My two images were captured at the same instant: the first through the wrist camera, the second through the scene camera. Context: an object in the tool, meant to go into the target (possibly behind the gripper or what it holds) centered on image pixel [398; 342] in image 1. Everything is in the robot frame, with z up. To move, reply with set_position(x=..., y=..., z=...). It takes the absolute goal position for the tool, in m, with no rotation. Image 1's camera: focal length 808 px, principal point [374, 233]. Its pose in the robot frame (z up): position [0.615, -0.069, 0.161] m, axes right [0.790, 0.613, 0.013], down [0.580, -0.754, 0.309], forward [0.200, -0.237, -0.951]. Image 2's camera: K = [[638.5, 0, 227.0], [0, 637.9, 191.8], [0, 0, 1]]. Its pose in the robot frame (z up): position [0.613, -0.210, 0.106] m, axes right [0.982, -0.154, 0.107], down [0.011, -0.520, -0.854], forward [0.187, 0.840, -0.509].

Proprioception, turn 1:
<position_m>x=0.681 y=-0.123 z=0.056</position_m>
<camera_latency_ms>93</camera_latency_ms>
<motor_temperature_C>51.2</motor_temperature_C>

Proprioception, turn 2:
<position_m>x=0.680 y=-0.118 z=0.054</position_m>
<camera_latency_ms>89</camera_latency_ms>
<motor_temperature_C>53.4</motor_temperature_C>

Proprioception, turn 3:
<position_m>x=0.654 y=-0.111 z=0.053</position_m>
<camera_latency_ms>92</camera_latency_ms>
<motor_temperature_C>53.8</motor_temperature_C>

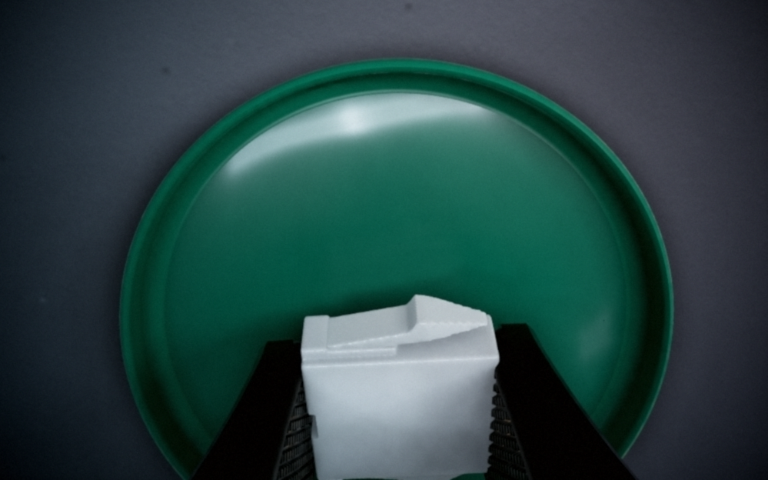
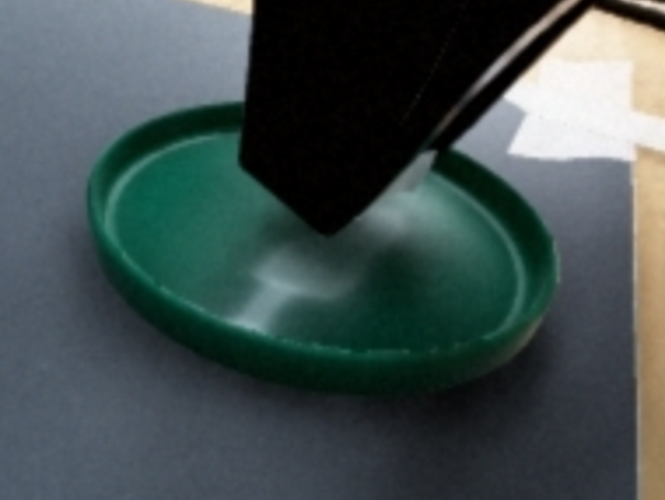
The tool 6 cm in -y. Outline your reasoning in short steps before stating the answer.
Now at x=0.654 y=-0.111 z=0.053
Move by x=0.000 y=-0.060 z=0.000
x: 0.654 + 0.000 = 0.654
y: -0.111 - 0.060 = -0.171
z: 0.053 + 0.000 = 0.053
Answer: set_position(x=0.654, y=-0.171, z=0.053)
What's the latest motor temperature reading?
53.8 C
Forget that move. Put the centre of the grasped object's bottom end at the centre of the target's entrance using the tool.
set_position(x=0.653, y=-0.110, z=0.044)
